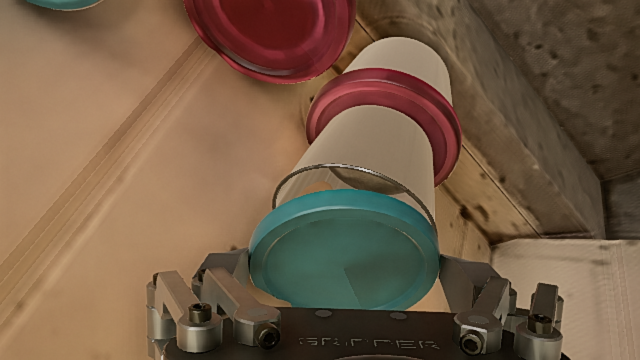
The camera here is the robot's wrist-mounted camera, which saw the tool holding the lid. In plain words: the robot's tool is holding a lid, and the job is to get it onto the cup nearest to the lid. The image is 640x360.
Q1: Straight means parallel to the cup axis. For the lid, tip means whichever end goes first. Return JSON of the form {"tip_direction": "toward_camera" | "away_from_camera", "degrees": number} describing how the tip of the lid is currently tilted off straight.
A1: {"tip_direction": "away_from_camera", "degrees": 5.9}

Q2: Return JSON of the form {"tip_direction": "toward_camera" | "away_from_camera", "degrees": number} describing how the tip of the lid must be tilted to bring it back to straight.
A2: {"tip_direction": "toward_camera", "degrees": 5.9}

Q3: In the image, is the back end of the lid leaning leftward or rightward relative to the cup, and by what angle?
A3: Rightward, 15.1°

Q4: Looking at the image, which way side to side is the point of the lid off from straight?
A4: Left
